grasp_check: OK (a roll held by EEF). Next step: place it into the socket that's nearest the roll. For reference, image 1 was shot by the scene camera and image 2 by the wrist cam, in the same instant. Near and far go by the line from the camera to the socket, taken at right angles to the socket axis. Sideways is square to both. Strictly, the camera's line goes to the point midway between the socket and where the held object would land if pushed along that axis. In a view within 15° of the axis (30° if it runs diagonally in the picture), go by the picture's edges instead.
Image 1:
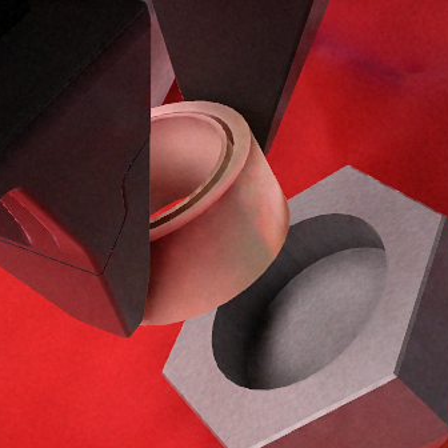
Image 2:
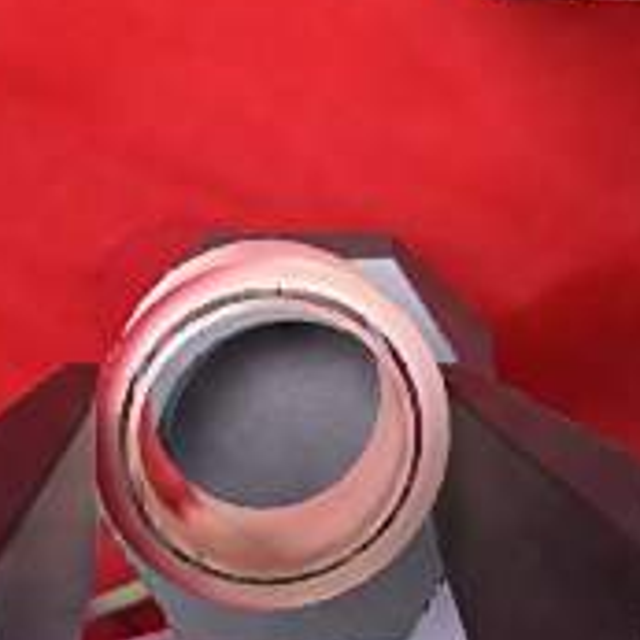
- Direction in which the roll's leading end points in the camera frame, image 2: [0.04, -0.16, 0.99]
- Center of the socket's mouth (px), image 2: (288, 458)
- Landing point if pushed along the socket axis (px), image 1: (255, 303)
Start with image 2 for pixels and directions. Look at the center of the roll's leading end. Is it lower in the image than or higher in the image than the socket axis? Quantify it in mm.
Higher, 9.3 mm
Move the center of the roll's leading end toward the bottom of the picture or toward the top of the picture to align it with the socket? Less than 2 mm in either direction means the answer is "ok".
Down
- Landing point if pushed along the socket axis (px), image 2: (278, 389)
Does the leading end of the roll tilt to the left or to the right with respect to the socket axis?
Left
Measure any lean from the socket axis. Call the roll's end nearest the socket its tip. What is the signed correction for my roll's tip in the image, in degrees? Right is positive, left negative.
8°
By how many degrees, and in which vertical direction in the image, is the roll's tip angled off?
12° up
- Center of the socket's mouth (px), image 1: (295, 297)
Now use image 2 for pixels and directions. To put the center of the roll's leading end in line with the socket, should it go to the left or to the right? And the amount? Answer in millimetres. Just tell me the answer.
Right, 1.3 mm
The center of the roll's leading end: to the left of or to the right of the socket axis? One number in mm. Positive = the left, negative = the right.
1.3
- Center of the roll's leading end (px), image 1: (190, 246)
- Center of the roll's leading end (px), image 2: (266, 397)
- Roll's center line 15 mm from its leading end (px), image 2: (272, 434)
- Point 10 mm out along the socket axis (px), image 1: (262, 265)
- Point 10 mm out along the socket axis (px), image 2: (283, 468)
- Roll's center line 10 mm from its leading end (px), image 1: (164, 205)
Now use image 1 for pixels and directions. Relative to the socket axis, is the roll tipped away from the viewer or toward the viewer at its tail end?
Toward
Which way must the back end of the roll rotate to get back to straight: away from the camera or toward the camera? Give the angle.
Away from the camera, 6°
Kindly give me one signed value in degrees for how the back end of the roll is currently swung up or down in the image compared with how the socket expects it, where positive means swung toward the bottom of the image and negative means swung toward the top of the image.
-12°
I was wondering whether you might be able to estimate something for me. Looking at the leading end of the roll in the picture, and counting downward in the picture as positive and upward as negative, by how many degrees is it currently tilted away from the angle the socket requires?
+12°
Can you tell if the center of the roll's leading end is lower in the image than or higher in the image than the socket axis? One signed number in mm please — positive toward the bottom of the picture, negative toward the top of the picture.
5.8
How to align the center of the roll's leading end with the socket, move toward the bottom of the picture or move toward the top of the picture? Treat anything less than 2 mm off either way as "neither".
Up
